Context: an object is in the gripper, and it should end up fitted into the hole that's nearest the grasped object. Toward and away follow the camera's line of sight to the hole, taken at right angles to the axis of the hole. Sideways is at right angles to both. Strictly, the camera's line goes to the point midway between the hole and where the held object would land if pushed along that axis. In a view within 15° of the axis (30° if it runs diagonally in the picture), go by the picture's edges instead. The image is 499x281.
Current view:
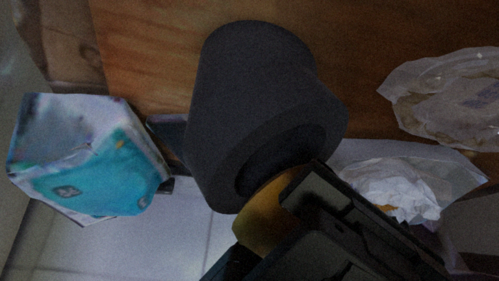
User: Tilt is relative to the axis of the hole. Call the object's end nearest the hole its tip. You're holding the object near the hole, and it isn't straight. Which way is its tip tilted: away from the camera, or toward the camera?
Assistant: toward

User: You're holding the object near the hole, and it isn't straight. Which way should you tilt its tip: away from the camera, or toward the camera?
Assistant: away

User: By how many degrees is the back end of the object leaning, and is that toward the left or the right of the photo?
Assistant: 6°, toward the right.

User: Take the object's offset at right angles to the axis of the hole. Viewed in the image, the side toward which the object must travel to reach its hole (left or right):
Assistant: Right

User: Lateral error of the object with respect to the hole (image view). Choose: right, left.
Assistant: Left

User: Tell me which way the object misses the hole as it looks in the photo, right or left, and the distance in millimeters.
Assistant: Left, 16.6 millimeters

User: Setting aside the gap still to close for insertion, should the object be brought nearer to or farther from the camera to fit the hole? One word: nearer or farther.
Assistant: nearer

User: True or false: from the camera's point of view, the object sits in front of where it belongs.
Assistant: False
